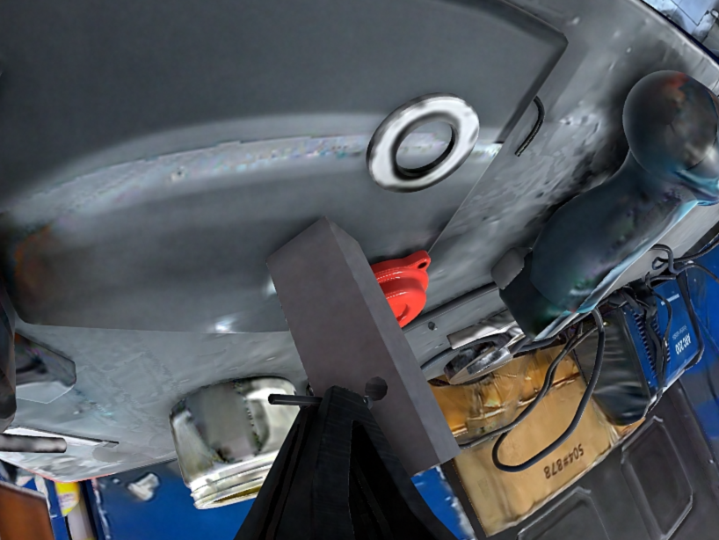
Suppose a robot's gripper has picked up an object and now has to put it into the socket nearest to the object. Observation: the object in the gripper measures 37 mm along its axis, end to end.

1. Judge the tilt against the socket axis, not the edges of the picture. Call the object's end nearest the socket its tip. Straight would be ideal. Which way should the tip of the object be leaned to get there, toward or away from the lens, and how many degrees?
Away from the lens, 12°

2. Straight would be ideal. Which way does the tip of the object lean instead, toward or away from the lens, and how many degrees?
Toward the lens, 12°

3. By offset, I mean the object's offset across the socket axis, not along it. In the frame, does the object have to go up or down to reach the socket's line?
It has to go up in the frame.

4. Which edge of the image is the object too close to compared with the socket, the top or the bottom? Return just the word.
bottom

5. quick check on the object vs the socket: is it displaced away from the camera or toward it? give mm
away from the camera, 1.2 mm

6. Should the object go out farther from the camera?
No

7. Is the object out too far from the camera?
Yes
